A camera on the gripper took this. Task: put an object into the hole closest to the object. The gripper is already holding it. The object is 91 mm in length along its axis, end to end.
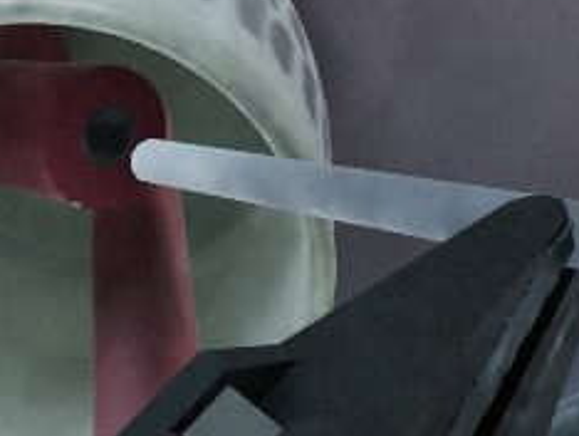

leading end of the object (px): [146, 159]
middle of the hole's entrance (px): [108, 135]
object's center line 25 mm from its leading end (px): [242, 176]
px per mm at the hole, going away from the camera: 5.0

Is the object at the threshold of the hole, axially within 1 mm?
no
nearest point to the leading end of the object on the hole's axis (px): [164, 143]
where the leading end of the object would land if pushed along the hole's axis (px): [91, 150]

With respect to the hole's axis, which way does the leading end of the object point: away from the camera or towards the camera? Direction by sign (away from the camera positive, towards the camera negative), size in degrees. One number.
1

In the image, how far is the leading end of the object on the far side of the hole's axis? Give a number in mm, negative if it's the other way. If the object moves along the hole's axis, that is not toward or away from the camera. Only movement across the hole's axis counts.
-2.6

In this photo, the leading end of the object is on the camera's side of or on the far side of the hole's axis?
camera's side

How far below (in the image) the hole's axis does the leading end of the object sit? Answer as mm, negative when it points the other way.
2.8
